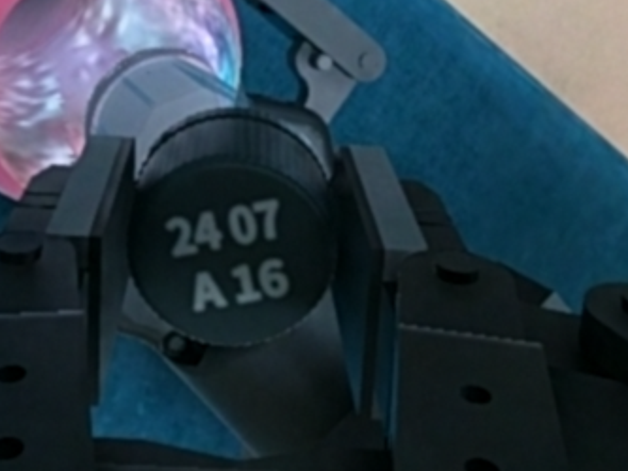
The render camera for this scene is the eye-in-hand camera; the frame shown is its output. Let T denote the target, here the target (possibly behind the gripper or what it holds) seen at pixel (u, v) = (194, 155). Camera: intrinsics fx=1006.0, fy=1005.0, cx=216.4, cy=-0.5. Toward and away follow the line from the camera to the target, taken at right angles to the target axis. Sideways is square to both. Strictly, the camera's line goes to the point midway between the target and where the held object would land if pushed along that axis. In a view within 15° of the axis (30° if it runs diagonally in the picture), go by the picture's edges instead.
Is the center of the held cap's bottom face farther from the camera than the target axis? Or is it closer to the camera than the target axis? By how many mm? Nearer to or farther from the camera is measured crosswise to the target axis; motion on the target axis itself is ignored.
5.8 mm farther
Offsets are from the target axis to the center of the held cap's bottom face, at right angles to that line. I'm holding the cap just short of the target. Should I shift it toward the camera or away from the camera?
I should shift it toward the camera.
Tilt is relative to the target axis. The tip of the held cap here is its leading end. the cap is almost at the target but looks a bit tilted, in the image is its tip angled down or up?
its tip is angled up.
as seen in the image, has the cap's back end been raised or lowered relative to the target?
it's been lowered.
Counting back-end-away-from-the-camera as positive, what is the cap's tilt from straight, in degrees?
-18 degrees
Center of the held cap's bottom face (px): [232, 198]
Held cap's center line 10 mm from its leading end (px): [231, 227]
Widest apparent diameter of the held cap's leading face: 196 px
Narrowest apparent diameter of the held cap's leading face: 179 px
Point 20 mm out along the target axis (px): [250, 206]
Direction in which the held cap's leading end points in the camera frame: [0.02, -0.25, 0.97]
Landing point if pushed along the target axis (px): [212, 180]
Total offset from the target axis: 5.9 mm
